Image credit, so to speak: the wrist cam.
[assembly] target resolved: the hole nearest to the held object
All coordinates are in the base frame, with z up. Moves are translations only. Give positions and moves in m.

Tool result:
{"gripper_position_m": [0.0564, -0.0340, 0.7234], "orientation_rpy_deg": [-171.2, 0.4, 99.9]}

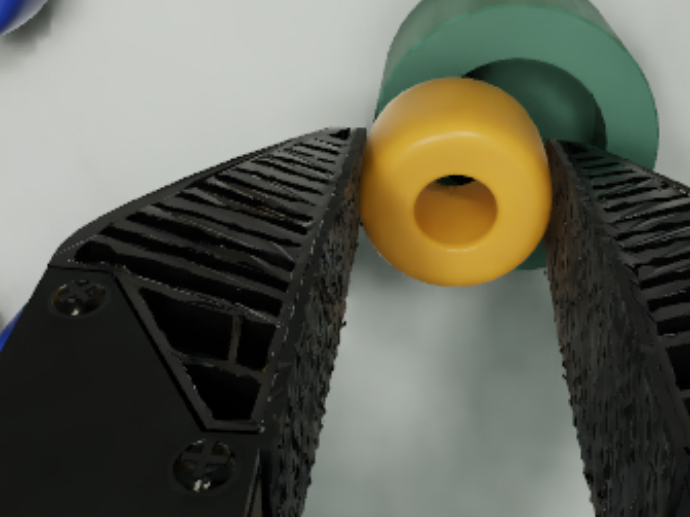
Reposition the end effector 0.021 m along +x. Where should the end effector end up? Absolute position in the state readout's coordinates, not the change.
[0.0774, -0.0340, 0.7234]
